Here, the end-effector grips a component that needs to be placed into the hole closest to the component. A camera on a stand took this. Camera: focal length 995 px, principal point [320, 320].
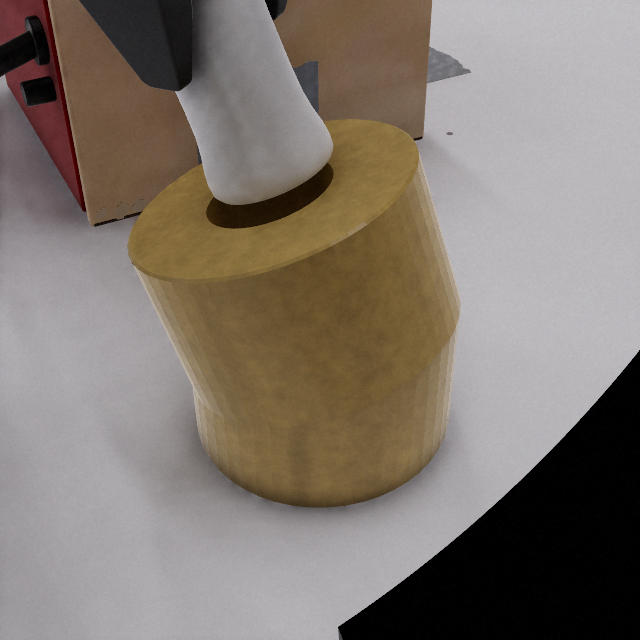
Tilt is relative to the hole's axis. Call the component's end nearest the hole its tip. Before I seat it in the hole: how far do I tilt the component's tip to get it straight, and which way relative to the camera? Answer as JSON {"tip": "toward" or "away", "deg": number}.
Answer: {"tip": "away", "deg": 2.0}
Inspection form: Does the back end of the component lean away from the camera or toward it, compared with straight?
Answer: The back end leans 2.0° away from the camera.
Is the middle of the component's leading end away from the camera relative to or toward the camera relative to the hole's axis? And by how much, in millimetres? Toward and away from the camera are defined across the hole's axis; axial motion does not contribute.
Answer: 3.7 mm away
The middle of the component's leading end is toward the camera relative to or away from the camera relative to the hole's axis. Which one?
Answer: Away
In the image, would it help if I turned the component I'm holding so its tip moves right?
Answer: No
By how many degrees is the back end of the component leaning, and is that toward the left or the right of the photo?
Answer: 2.8°, toward the left.
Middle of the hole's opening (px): [269, 191]
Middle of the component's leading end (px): [274, 172]
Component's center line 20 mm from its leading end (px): [240, 95]
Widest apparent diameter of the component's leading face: 130 px
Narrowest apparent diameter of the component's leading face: 47 px
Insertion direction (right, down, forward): [0.30, 0.79, 0.53]
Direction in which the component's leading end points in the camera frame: [0.36, 0.79, 0.50]
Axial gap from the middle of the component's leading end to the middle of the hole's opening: 2.4 mm
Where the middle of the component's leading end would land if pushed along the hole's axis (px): [277, 181]
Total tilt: 3.4°
